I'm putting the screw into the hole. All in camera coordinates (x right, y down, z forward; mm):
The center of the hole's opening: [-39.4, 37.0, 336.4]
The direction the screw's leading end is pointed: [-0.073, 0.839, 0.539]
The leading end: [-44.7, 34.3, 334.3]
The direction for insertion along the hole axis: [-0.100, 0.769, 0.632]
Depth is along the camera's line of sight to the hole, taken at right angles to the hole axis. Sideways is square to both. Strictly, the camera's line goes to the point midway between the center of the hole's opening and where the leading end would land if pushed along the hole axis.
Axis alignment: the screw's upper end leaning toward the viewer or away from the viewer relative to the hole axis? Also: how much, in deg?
6.8° away
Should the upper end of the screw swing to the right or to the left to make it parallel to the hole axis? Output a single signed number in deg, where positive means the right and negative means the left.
+1.0
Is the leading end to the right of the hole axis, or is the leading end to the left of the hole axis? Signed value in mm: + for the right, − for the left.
-5.6
